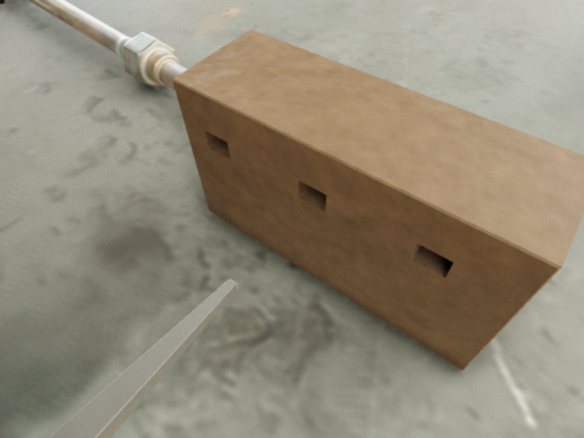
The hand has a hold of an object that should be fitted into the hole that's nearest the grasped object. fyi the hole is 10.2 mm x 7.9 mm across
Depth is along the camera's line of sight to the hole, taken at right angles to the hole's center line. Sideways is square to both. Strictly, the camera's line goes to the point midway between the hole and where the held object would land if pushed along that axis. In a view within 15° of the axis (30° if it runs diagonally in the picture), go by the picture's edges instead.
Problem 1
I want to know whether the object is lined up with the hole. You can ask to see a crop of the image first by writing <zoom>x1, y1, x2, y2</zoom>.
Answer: <zoom>120, 90, 400, 370</zoom>
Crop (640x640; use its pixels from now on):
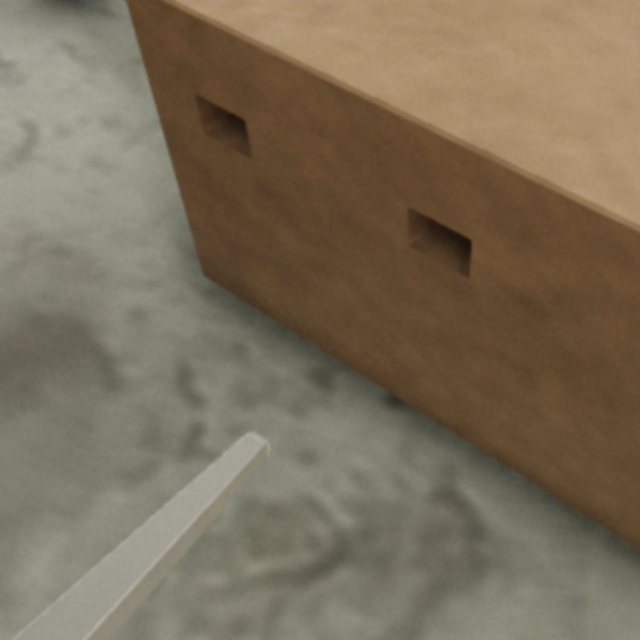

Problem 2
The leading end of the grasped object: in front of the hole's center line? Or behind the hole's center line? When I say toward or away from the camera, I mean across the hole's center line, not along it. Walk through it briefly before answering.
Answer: Leading end at (261, 440), hole at (438, 242)
Gap along the axis ≈ 38.0 mm
Pushed straight in, it lands at (460, 229)
Its miss has a component of 24.6 px toward the viewer
Scale that way ≈ 4.28 px/mm
Offset = 24.6 / 4.28 = 5.7 mm
Answer: In front

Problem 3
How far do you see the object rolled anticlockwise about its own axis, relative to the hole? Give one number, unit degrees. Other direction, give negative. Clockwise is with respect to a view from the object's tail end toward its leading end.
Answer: +7

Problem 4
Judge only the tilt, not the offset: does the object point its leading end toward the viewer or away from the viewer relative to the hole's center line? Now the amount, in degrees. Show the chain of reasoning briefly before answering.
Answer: If it were straight, the object would be seen about 73° from end-on
It's seen about 68° from end-on
Its tail end leans 73 - 68 = 5° toward the viewer, so its leading end points away from the viewer
Answer: Away, 5 degrees

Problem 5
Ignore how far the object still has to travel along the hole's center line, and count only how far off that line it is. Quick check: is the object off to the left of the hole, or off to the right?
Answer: It's off to the right.

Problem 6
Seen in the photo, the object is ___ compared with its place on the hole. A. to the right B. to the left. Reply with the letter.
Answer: A

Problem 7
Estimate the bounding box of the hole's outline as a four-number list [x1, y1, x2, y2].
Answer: [407, 206, 471, 278]

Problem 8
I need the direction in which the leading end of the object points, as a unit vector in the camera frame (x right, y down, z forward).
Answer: [0.59, -0.59, 0.56]

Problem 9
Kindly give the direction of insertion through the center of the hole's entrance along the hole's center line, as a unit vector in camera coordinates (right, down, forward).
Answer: [0.60, -0.64, 0.48]

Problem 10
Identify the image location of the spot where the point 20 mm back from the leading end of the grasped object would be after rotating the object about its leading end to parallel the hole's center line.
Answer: (125, 585)
